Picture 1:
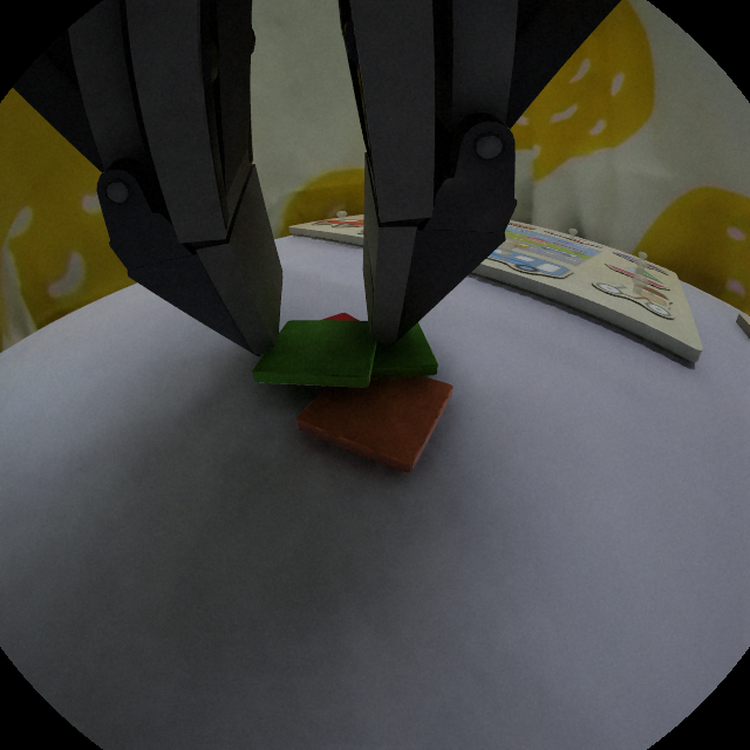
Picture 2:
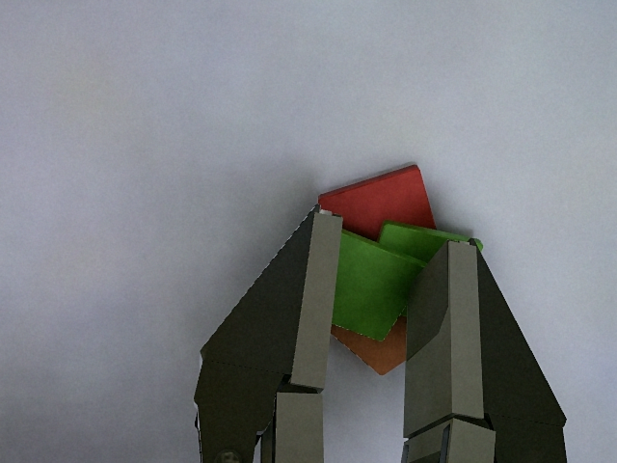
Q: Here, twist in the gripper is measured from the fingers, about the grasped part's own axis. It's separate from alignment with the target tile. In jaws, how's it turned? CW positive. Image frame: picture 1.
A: +11°
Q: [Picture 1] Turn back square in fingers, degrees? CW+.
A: -11°
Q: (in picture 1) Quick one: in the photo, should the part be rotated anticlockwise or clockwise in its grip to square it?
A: It should be rotated anticlockwise in its grip.
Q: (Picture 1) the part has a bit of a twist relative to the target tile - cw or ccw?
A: cw
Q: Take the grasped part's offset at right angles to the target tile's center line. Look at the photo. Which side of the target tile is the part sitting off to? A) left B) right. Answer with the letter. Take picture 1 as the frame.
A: A
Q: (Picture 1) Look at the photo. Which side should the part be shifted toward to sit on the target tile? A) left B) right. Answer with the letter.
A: B
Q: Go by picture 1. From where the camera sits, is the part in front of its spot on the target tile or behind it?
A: in front
